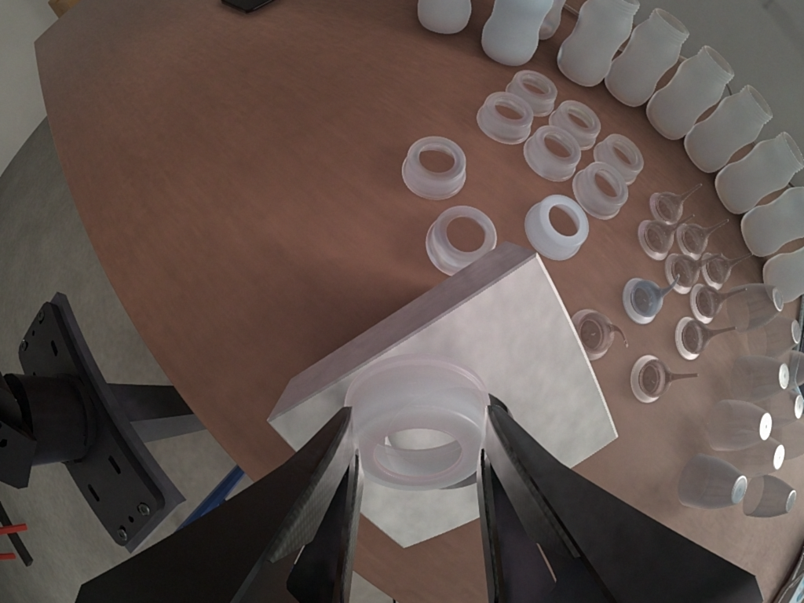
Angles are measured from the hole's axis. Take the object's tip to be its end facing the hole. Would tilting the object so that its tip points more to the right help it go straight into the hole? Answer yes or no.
no

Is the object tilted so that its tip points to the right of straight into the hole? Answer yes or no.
yes

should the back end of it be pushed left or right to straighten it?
right

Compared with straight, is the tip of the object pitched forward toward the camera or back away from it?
The tip is pitched forward toward the camera.

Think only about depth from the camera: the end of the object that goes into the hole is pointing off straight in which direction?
Toward the camera

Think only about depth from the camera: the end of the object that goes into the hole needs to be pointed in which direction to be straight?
Away from the camera

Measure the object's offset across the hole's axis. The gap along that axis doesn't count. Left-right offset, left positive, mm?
9.5 mm

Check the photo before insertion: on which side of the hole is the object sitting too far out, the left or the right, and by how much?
The left, 9.5 mm

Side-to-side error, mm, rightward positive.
-9.5 mm

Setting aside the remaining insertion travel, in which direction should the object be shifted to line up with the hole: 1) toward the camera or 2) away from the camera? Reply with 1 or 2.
2
